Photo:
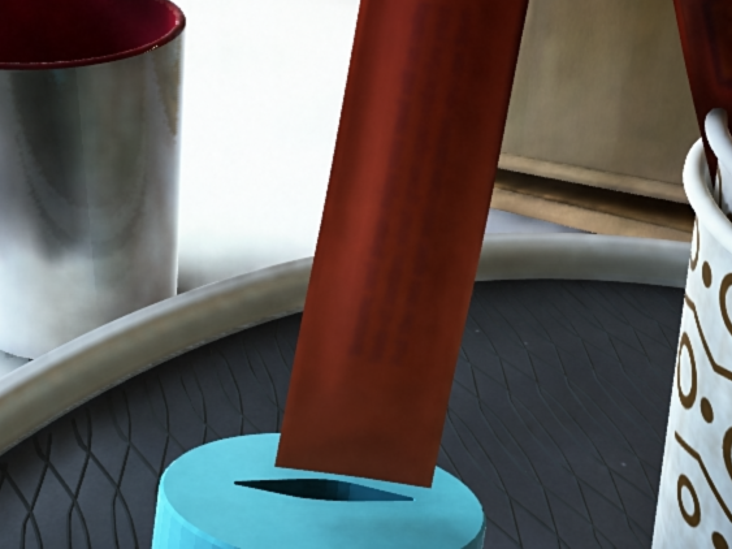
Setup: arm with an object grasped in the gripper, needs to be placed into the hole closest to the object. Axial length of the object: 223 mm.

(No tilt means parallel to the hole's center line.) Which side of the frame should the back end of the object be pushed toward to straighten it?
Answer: Left
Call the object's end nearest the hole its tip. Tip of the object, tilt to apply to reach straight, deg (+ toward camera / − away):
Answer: 2°
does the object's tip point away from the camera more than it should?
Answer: yes
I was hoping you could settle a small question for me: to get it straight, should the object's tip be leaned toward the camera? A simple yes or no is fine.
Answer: Yes
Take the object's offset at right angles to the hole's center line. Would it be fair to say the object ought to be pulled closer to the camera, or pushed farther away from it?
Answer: pushed
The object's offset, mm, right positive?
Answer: 4 mm
